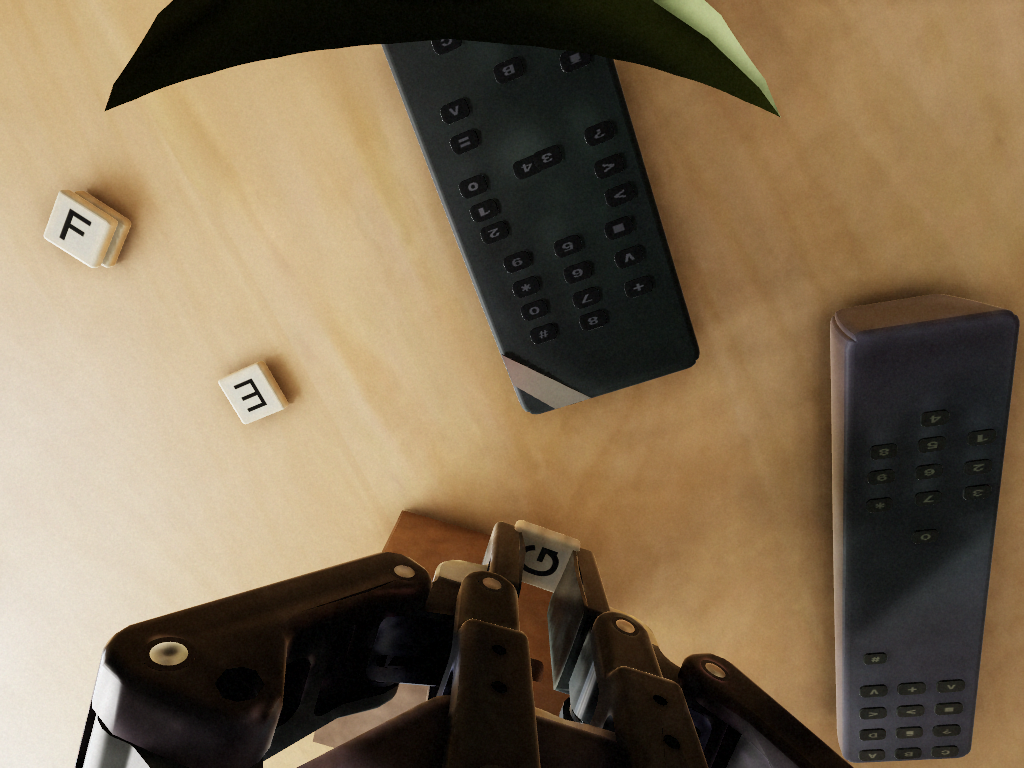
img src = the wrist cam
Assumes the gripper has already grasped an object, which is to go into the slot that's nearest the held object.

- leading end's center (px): x=528, y=580
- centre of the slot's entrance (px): x=506, y=661
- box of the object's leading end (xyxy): [496, 564, 559, 596]
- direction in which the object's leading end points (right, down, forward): [-0.30, 0.84, 0.46]
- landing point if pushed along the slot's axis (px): x=505, y=646
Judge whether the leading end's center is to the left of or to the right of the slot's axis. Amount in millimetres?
2 mm left
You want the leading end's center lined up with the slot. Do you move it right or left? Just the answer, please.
right
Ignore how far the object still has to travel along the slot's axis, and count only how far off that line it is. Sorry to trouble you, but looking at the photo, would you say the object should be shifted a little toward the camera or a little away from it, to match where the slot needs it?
toward
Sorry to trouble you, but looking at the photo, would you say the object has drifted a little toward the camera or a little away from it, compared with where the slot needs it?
away
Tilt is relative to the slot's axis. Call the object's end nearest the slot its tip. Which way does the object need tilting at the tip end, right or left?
Right
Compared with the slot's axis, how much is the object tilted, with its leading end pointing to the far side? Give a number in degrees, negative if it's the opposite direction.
6
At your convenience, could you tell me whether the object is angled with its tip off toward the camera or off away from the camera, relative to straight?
Away
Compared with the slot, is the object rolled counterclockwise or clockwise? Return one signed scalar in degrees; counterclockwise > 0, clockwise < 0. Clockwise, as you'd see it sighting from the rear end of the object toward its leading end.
-1
